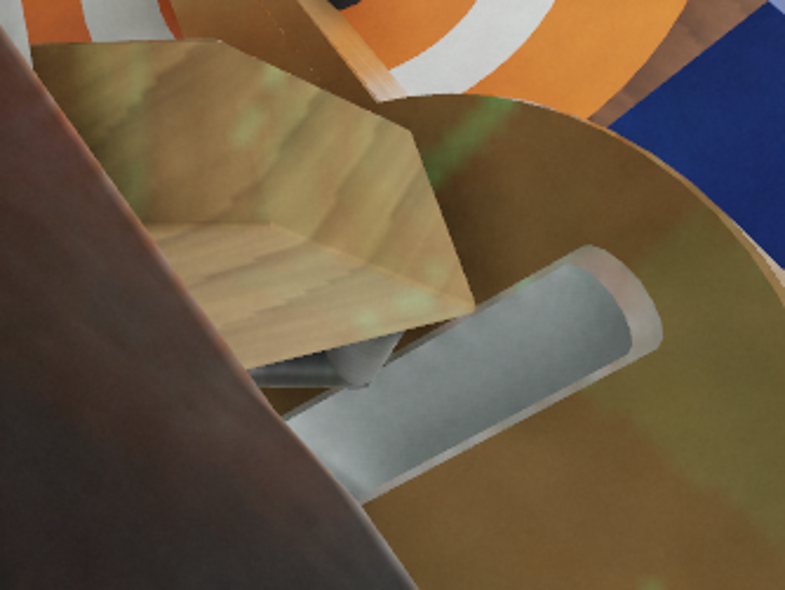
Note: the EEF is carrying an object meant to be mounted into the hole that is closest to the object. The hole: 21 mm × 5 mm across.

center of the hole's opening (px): [441, 392]
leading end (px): [364, 361]
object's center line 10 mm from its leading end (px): [248, 319]
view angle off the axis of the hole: 33 deg
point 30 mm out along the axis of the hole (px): [94, 106]
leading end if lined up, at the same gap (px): [417, 372]
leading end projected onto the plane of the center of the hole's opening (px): [388, 381]
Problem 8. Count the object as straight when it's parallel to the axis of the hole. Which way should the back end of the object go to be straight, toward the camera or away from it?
Away from the camera, by 5°.
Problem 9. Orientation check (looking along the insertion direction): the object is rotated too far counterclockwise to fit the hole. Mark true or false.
False
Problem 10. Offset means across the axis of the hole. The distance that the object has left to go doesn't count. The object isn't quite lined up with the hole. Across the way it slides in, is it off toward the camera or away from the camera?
away
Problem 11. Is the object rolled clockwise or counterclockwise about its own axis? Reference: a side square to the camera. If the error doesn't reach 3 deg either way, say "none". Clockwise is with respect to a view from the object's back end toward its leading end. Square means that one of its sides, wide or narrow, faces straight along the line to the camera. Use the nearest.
counterclockwise
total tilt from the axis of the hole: 13 deg
